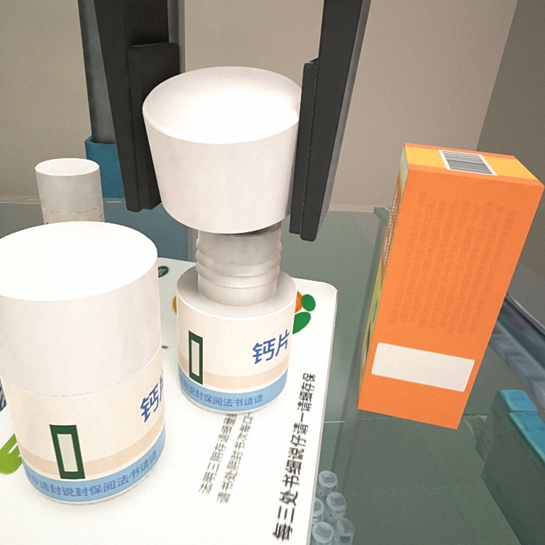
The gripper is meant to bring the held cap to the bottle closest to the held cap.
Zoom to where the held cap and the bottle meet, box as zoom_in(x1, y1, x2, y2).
zoom_in(120, 100, 380, 360)
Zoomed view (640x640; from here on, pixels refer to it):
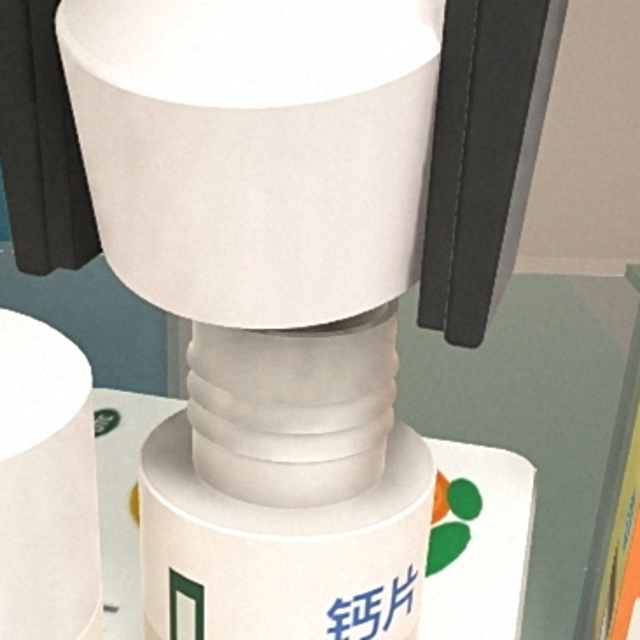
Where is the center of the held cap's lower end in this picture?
(278, 217)
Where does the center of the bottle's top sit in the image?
(296, 295)
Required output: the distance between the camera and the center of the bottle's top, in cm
14.7 cm
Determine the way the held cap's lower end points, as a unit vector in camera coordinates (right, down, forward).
[0.00, 0.71, 0.71]
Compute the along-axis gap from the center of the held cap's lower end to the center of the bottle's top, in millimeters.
12.5 mm
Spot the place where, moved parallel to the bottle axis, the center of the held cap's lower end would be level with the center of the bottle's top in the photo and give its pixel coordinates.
(274, 317)
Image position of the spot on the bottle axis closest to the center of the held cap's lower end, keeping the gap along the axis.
(300, 198)
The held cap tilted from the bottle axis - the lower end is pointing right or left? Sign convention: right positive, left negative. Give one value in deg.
5.3
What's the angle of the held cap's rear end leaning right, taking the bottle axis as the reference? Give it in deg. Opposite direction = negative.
-5.3
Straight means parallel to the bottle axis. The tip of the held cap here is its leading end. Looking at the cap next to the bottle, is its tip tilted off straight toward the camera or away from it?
Its tip is tilted off away from the camera.
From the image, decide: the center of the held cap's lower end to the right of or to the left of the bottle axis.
Left
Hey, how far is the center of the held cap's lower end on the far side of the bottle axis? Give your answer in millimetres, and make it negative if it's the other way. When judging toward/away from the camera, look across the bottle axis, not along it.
-7.7
